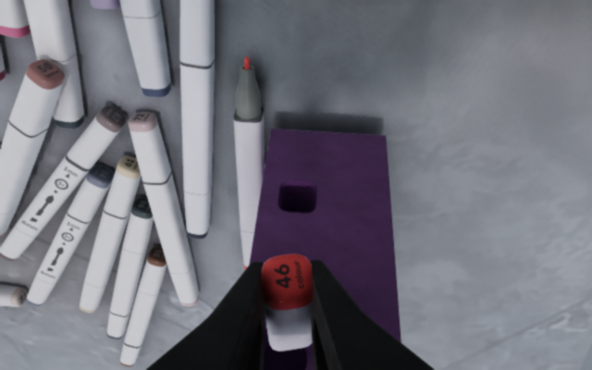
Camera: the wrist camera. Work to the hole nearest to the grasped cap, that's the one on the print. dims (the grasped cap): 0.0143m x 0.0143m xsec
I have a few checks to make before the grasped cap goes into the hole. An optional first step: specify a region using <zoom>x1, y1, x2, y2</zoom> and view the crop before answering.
<zoom>230, 240, 360, 370</zoom>
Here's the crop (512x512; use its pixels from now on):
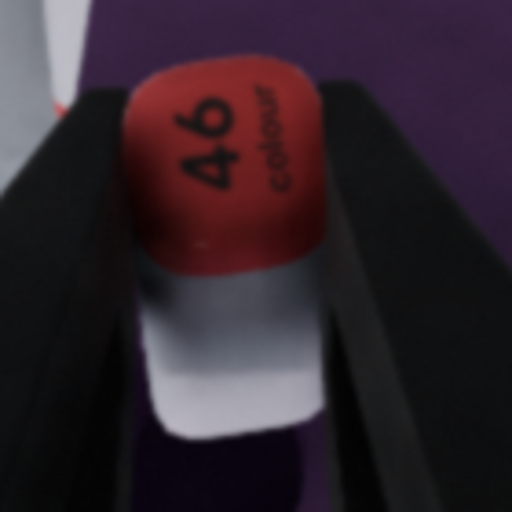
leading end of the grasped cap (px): (235, 342)
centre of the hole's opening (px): (211, 428)
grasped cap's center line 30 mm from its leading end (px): (228, 190)
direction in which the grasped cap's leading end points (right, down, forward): [0.00, 0.60, 0.80]
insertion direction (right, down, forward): [-0.01, 0.61, 0.79]
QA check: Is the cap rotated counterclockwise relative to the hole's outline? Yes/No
Yes
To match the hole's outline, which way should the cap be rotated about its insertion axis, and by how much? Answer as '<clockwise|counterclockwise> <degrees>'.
clockwise 13
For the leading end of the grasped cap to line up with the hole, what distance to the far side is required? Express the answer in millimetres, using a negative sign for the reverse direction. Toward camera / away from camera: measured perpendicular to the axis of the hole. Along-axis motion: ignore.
-2.5
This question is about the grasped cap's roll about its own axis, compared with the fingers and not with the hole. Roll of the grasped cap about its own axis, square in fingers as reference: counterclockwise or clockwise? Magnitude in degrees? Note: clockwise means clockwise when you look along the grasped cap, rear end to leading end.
counterclockwise, 7°
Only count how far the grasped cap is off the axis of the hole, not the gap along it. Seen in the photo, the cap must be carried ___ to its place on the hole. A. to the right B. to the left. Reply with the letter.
B
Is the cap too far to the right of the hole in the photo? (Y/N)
Y
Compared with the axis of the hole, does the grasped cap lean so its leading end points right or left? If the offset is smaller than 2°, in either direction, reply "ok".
ok
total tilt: 1°
